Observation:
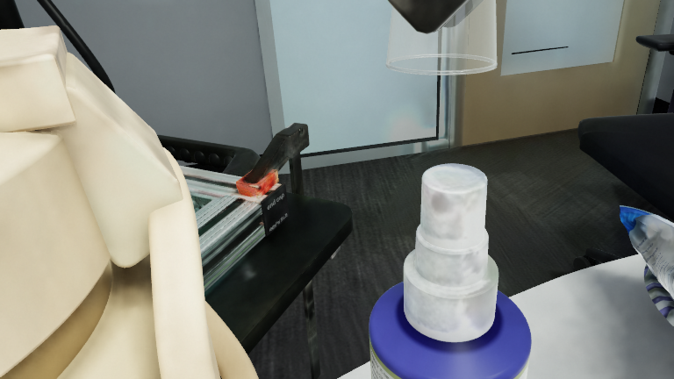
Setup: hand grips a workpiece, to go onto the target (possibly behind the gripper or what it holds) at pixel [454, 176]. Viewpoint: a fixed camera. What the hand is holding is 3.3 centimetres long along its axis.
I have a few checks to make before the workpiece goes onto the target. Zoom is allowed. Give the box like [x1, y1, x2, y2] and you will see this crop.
[260, 0, 540, 280]
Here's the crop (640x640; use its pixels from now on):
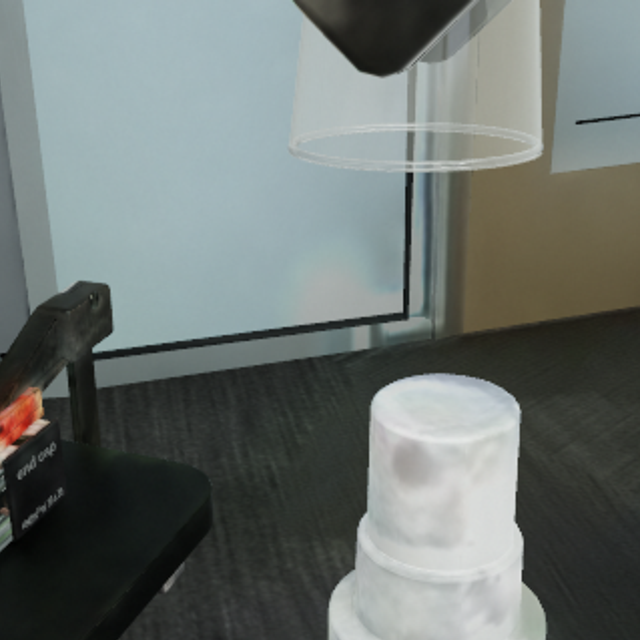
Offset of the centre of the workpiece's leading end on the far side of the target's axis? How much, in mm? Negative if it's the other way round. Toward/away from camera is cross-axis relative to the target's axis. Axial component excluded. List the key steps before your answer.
Lower end at (412, 149), target at (445, 404)
Gap along the axis ≈ 29.6 mm
Pushed straight on, it lands at (406, 391)
Its miss has a component of 11.1 px further from the camera
Scale that way ≈ 3.74 px/mm
Offset = 11.1 / 3.74 = 3.0 mm
So: +3.0
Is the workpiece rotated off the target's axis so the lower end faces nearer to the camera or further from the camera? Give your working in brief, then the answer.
If it were straight, the workpiece would be seen about 75° from end-on
It's seen about 81° from end-on
Its rear end leans 81 - 75 = 6° further from the camera, so its lower end points nearer to the camera
So: nearer
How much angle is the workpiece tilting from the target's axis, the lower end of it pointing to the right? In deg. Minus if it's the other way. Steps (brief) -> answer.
Lower end at (412, 149)
10 mm back along its center line: (417, 54)
If it were straight, that would be at (415, 55)
The difference has a component of 1.6 px to the right
At about 9.61 px/mm, that's 1.6 / 9.61 = 0.2 mm
Its rear end leans asin(0.2 / 10) = 1° that way, so its lower end points to the left
So: -1
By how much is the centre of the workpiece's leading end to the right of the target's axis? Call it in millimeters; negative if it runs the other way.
-4.7
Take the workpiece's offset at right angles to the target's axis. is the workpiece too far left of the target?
yes
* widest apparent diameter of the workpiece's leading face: 255 px
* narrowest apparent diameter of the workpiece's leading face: 42 px
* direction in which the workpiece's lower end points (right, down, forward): [0.03, 0.92, 0.38]
